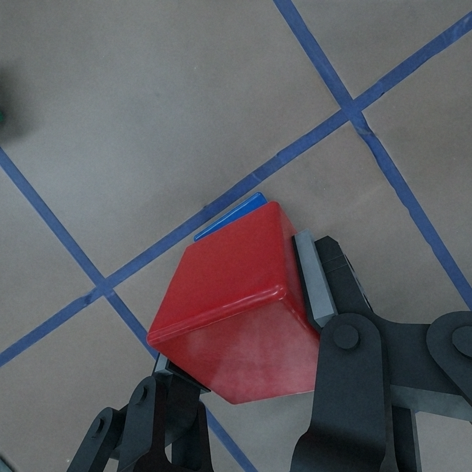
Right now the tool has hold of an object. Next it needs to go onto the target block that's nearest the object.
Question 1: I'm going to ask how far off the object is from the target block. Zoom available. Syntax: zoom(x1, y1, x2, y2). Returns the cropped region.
zoom(70, 140, 350, 420)
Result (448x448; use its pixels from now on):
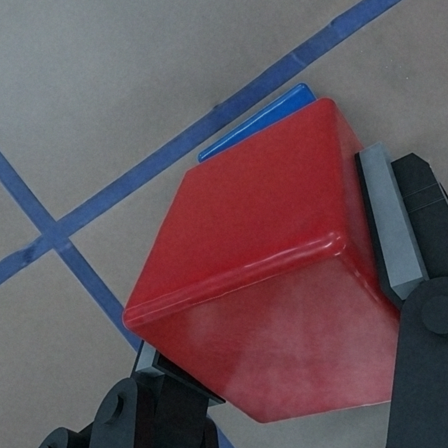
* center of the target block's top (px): (286, 175)
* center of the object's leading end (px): (296, 192)
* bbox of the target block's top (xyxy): [194, 81, 379, 264]
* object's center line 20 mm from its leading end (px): (294, 243)
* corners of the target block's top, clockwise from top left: (194, 159), (304, 81), (379, 192), (270, 264)
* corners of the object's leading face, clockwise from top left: (184, 169), (328, 90), (407, 215), (274, 265)
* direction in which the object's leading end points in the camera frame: [0.10, -0.56, 0.82]

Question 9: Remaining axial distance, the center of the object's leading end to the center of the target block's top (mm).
Unclear when looking along the axis: about 17 to 32 mm. A look from the side would settle it.
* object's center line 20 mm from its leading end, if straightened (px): (300, 211)
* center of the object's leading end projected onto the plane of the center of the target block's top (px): (293, 176)

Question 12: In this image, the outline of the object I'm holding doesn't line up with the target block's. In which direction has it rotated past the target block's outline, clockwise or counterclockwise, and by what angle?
Clockwise, 2°.

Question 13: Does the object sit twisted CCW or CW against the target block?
It sits twisted 2° CW.

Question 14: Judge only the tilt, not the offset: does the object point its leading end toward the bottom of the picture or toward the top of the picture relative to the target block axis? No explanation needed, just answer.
up

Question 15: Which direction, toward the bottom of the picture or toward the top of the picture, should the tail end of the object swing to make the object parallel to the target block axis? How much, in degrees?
27 degrees up

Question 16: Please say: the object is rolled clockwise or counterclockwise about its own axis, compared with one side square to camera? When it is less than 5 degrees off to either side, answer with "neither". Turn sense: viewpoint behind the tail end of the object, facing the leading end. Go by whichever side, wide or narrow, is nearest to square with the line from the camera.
counterclockwise

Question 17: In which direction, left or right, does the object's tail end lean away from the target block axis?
left

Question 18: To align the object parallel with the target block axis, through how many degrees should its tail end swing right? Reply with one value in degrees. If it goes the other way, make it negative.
4

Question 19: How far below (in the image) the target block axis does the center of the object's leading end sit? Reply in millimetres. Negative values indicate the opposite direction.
0.1

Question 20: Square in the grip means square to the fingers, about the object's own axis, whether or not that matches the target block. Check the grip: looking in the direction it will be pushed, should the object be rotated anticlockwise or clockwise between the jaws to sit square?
It should be rotated anticlockwise between the jaws.

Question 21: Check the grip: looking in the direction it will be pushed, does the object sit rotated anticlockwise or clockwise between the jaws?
It sits rotated clockwise between the jaws.
